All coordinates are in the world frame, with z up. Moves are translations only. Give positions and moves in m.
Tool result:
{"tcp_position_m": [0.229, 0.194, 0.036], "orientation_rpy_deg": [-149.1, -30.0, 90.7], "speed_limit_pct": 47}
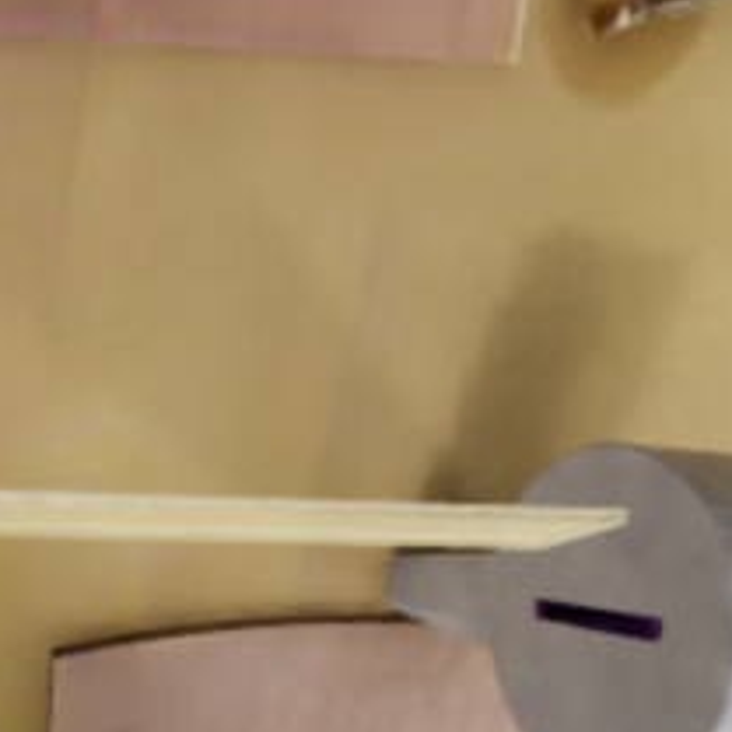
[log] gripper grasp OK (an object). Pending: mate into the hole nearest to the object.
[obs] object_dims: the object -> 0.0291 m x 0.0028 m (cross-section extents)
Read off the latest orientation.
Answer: [-149.1, -30.0, 90.7]
